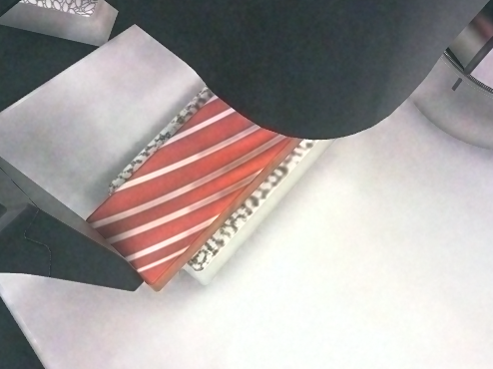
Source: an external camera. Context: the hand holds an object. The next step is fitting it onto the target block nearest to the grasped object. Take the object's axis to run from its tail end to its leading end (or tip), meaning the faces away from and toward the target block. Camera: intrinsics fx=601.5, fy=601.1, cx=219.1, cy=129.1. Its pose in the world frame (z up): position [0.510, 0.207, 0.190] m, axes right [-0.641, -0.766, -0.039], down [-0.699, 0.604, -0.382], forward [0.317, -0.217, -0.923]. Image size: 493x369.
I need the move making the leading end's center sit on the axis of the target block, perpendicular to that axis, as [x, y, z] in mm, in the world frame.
[4.0, -8.2, 0.0]
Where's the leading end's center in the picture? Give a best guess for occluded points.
(221, 164)
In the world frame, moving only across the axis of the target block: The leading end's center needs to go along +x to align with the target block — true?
yes
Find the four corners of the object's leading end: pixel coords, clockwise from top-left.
(93, 232), (276, 52), (341, 100), (157, 296)
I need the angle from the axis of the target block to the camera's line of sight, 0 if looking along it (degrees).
21.5°
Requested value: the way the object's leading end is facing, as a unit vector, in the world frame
[-0.04, 0.00, -1.00]
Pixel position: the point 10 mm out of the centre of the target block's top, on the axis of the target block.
(234, 126)
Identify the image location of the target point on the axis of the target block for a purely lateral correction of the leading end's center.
(234, 136)
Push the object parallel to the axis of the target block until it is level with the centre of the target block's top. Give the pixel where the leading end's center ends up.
(222, 167)
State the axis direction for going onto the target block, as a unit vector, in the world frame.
[0.00, 0.00, -1.00]
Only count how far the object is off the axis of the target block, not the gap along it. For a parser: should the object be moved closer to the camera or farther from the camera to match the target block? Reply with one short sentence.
It should be moved farther from the camera.
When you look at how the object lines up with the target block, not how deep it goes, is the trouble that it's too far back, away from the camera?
No
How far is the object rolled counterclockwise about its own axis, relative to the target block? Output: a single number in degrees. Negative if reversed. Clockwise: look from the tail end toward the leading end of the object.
-1.5
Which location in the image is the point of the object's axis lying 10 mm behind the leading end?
(219, 150)
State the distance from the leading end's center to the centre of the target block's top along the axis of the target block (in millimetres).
3 mm
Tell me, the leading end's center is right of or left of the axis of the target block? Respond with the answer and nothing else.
left
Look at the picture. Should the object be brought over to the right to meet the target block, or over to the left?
right
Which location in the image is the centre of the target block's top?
(234, 139)
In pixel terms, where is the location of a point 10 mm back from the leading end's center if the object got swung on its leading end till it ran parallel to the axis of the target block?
(220, 151)
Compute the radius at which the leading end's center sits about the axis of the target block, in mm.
9 mm
